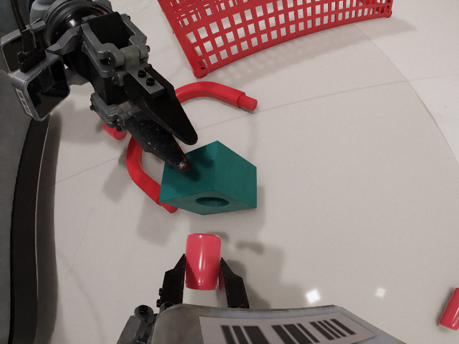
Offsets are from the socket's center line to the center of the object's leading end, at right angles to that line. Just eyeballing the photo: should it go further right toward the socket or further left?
It should go further right.
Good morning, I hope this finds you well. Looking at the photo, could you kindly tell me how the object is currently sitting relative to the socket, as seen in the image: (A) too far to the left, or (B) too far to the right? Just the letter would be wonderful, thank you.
A
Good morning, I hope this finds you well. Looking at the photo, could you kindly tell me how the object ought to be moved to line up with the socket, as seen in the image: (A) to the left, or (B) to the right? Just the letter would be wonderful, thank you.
B
